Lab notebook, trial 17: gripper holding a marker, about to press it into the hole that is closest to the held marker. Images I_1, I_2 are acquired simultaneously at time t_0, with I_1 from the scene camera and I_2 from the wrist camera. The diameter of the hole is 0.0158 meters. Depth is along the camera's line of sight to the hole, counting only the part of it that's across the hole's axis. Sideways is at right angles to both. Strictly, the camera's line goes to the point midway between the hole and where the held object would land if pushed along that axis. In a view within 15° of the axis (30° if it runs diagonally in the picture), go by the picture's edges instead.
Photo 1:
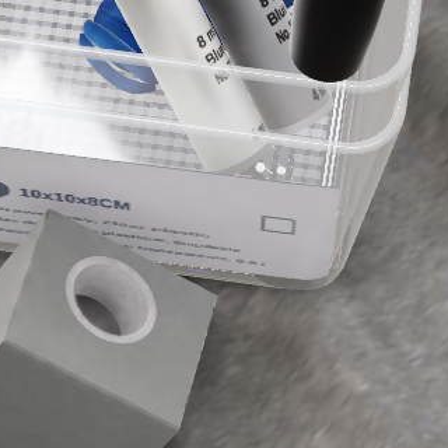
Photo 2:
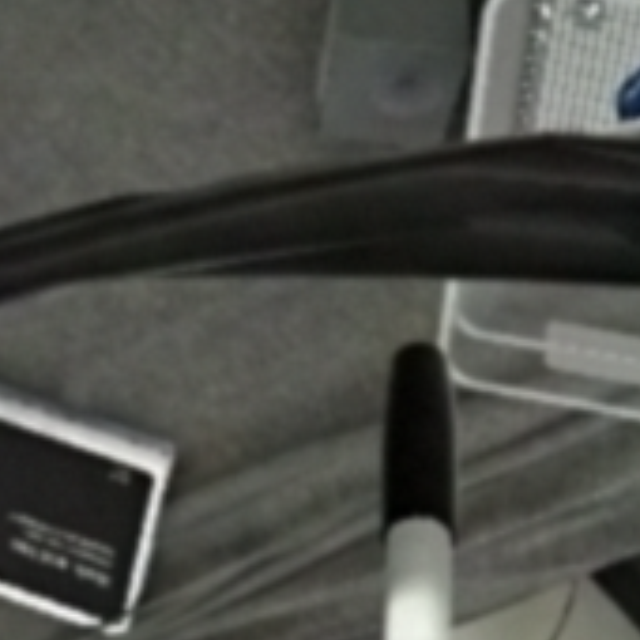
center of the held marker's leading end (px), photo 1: (325, 56)
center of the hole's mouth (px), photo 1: (111, 299)
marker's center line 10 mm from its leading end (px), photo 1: (333, 20)
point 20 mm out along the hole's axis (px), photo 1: (157, 245)
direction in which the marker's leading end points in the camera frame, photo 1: [-0.10, 0.55, 0.83]
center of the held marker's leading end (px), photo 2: (420, 362)
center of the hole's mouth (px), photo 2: (404, 94)
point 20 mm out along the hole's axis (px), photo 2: (405, 150)
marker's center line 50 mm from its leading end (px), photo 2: (419, 531)
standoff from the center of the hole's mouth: 80.6 mm
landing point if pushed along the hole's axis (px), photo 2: (416, 100)
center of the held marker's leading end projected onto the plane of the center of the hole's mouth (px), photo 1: (122, 290)
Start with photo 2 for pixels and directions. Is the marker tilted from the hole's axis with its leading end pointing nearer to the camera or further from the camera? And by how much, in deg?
further, 20°
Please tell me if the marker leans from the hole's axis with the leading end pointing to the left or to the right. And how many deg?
right, 1°
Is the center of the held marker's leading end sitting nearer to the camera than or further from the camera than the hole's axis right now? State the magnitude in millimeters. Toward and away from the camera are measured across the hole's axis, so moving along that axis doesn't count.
further, 2.3 mm
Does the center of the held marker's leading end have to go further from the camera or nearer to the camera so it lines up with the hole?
nearer
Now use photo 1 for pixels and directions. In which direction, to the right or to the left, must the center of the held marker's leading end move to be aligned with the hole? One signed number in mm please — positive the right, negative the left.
-0.5
